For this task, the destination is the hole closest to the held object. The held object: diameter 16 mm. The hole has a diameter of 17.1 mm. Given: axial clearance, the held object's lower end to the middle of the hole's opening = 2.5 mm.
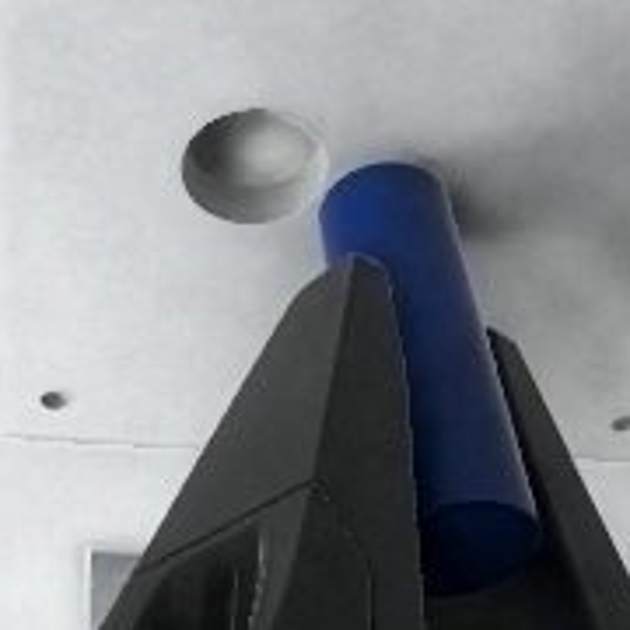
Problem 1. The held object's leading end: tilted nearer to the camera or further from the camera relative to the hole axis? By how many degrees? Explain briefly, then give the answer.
Leading end at (383, 212)
30 mm back along its center line: (423, 399)
If it were straight, that would be at (420, 403)
The difference has a component of 3.3 px nearer to the camera
At about 6.08 px/mm, that's 3.3 / 6.08 = 0.5 mm
Its back end leans asin(0.5 / 30) = 1° that way, so its leading end points further from the camera
So: further, 1°
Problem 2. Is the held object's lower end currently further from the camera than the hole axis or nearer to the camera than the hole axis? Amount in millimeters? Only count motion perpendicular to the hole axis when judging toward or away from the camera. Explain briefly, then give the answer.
Leading end at (383, 212), hole at (254, 170)
Gap along the axis ≈ 2.5 mm
Pushed straight in, it lands at (381, 199)
Its miss has a component of 44.7 px further from the camera
Scale that way ≈ 6.37 px/mm
Offset = 44.7 / 6.37 = 7.0 mm
So: further, 7.0 mm
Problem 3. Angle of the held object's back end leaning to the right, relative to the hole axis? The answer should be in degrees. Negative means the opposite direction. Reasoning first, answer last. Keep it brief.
Leading end at (383, 212)
30 mm back along its center line: (423, 399)
If it were straight, that would be at (420, 403)
The difference has a component of 2.5 px to the right
At about 9.76 px/mm, that's 2.5 / 9.76 = 0.3 mm
Its back end leans asin(0.3 / 30) = 1° that way, so its leading end points to the left
So: 1
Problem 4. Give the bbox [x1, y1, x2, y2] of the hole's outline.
[182, 110, 325, 224]
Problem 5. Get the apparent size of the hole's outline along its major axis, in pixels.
143 px
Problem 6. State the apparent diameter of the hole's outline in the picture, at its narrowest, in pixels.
113 px
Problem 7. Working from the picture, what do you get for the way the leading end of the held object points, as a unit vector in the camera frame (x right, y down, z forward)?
[-0.17, -0.66, 0.73]
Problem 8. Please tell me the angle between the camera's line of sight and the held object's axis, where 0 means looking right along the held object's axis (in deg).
40°
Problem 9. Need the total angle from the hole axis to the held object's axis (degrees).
1°
